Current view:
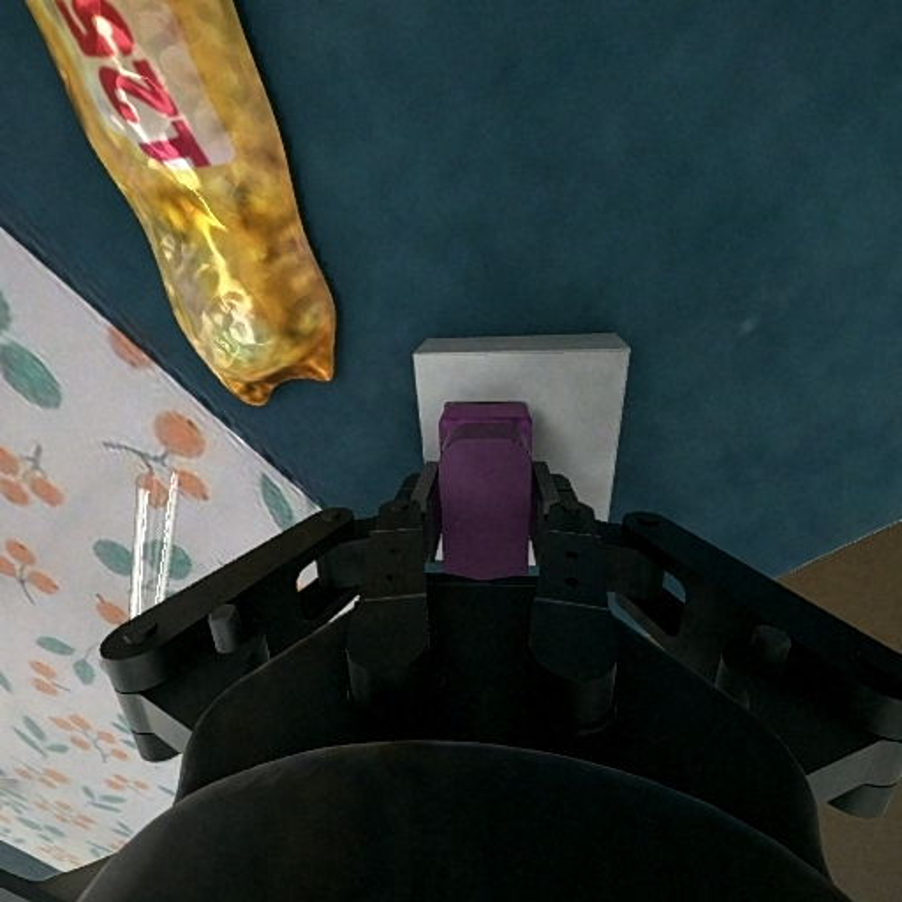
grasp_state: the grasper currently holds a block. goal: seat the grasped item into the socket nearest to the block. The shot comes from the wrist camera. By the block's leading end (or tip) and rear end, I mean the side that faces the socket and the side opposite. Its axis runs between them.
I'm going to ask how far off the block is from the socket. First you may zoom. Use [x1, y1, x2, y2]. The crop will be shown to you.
[380, 310, 670, 600]
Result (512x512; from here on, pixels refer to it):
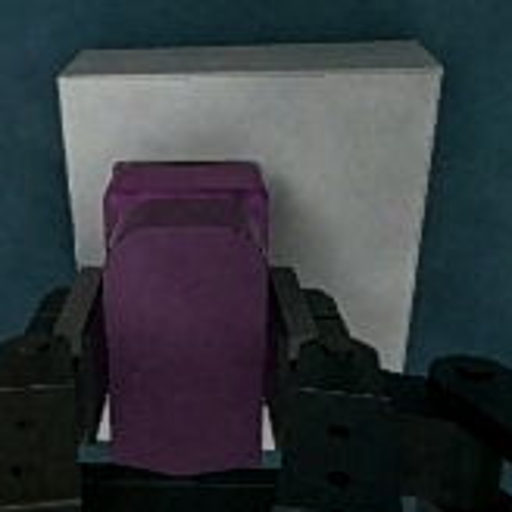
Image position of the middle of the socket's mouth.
(189,289)
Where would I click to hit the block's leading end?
(186,300)
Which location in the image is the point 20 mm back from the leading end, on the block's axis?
(185,340)
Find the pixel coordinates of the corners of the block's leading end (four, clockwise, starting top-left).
(112,166), (260,164), (252,421), (121,418)
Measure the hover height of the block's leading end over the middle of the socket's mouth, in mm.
5.2
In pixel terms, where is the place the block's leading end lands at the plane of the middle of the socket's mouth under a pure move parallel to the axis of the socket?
(188,289)
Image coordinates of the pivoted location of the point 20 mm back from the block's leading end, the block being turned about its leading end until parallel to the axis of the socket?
(177,351)
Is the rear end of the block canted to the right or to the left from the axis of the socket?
right
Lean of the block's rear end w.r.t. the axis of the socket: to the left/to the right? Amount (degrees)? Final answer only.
4° right
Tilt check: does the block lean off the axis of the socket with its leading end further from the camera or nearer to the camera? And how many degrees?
8° further
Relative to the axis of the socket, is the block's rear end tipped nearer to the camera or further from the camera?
nearer
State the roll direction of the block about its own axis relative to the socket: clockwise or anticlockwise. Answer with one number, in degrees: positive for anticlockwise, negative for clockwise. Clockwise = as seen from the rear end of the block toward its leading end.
-1
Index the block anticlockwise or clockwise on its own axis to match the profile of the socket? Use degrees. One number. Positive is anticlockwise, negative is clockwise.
+1
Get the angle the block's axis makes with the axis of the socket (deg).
9
